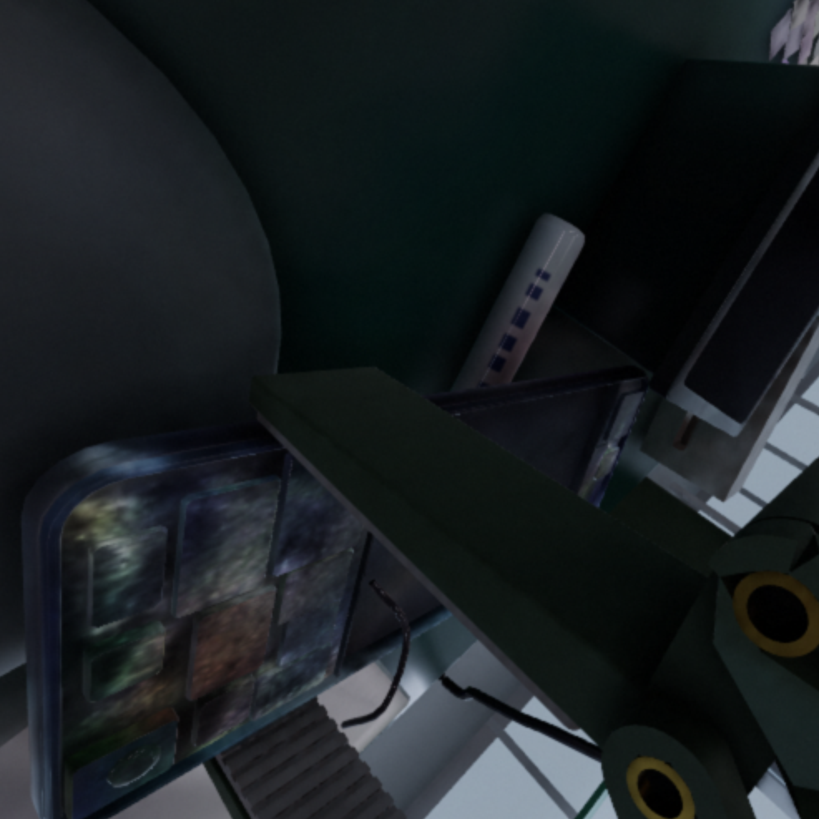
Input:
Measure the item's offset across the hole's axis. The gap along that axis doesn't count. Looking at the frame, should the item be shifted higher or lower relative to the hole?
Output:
Higher

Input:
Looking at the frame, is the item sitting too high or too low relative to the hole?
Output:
Too low

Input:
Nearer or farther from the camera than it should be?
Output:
nearer
